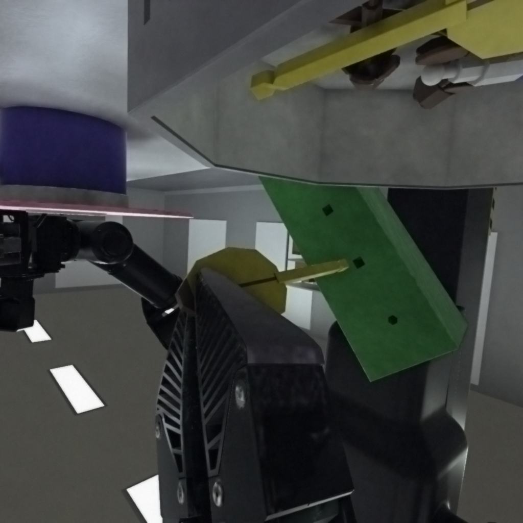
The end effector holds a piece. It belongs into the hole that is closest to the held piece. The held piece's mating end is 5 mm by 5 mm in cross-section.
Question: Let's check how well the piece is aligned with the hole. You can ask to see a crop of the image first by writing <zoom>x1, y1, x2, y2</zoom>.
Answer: <zoom>290, 210, 390, 310</zoom>
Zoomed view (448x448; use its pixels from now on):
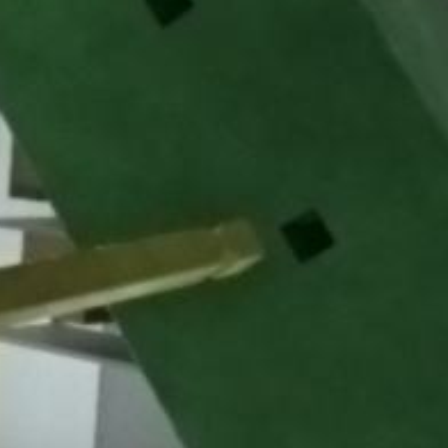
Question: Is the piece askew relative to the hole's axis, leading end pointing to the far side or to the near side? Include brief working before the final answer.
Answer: If it were straight, the piece would be seen about 22° from end-on
It's seen about 35° from end-on
Its rear end leans 35 - 22 = 13° to the far side, so its leading end points to the near side
Final answer: Near side
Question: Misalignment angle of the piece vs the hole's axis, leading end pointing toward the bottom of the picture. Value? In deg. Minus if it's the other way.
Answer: -1
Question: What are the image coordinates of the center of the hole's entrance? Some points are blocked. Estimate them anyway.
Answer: x=307, y=235
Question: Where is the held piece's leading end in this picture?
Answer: x=242, y=246
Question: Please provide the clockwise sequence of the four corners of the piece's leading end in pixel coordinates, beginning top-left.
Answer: x=218, y=238, x=247, y=218, x=267, y=254, x=237, y=274
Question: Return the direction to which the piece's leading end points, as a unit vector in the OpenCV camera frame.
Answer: [0.74, -0.12, 0.67]
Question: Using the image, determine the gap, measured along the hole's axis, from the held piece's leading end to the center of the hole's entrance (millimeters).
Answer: 22.3 mm
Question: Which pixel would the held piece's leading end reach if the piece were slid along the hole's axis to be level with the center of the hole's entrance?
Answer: x=305, y=234
